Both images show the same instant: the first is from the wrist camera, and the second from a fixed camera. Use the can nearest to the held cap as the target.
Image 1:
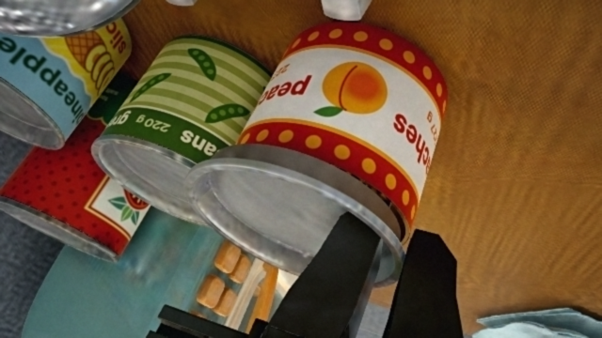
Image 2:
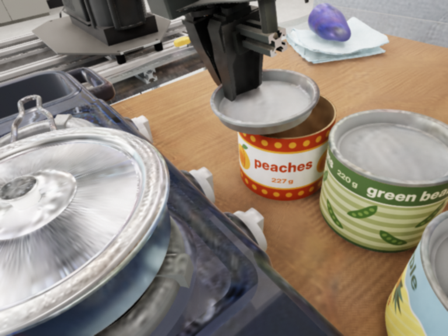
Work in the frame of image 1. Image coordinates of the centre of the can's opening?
(313, 205)
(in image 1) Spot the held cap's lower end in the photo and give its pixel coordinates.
(300, 208)
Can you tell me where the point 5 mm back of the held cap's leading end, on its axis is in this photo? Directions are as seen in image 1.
(294, 223)
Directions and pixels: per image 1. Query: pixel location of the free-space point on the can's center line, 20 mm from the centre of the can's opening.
(291, 259)
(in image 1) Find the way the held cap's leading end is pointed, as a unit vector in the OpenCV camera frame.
[0.36, -0.79, 0.49]
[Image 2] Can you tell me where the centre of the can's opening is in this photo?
(285, 110)
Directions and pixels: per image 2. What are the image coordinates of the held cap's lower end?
(264, 106)
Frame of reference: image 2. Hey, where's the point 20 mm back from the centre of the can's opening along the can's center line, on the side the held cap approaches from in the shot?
(286, 82)
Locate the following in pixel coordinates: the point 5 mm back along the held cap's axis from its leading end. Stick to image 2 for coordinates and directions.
(263, 99)
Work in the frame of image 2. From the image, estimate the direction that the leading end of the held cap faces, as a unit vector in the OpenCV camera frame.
[0.15, 0.73, 0.66]
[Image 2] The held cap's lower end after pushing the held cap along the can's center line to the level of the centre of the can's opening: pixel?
(264, 118)
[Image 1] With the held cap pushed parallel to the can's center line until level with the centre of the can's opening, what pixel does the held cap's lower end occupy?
(311, 182)
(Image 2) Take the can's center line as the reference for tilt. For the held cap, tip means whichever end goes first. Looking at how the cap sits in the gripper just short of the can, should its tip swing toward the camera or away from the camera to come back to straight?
Its tip should swing 2° toward the camera.
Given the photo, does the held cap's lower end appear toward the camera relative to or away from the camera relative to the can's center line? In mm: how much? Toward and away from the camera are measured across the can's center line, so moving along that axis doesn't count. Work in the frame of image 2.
toward, 9.8 mm
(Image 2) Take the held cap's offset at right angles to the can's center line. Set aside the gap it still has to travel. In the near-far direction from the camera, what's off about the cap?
It's too near the camera.
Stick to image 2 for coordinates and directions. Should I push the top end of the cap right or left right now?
Right
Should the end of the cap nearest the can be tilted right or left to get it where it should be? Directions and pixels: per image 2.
left
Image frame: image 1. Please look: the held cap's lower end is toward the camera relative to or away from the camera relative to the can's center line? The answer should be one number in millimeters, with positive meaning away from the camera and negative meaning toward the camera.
-16.5
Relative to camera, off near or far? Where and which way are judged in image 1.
Near
